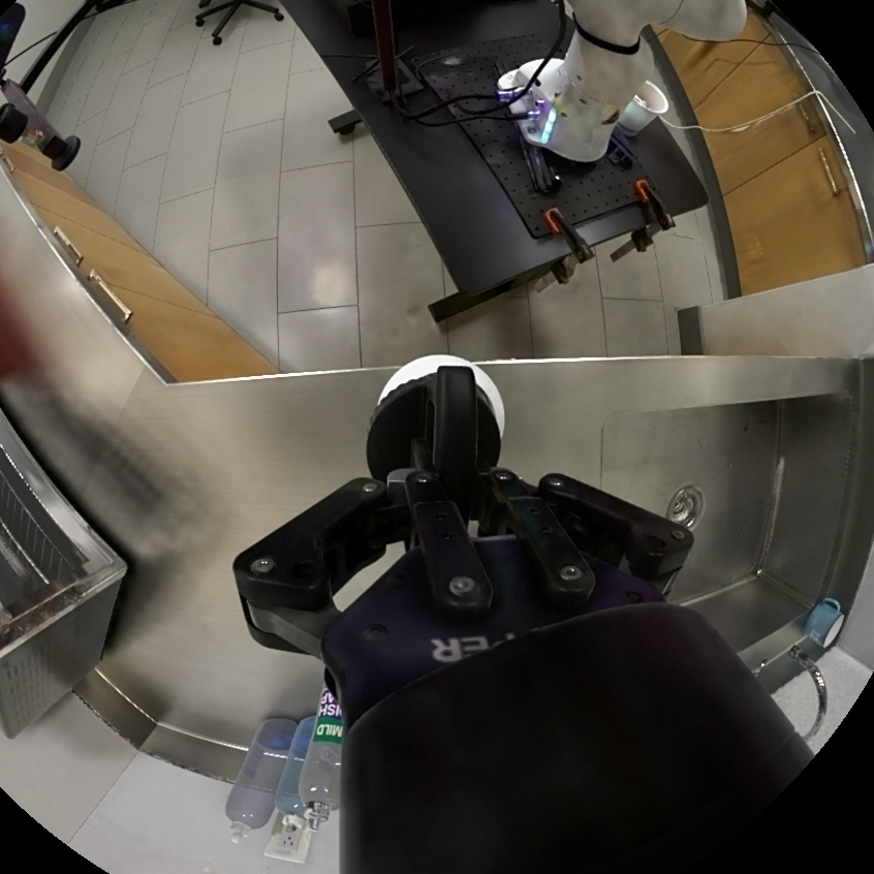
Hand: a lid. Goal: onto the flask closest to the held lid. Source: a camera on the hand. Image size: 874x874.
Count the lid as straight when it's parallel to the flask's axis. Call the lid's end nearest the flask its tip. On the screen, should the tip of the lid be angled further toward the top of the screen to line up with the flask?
No
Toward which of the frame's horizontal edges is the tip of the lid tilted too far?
Toward the top edge
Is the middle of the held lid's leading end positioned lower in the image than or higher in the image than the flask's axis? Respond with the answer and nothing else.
lower
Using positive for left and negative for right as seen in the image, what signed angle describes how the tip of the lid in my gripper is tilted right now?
7°
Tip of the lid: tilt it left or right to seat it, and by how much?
Right by 7°
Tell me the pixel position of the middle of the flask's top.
x=445, y=425
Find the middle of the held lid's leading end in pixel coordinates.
x=429, y=438
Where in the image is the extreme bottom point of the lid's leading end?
x=427, y=495
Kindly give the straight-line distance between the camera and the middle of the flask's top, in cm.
22.6 cm
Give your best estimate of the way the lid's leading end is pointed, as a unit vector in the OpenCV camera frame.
[-0.07, -0.21, 0.98]
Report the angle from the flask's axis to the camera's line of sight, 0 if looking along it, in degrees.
8°
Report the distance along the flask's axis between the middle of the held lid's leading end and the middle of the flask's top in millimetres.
Can't tell exactly when looking along the axis: about 7 to 31 mm. A side view would help.
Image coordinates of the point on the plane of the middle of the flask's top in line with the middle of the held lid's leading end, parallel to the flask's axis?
x=428, y=434
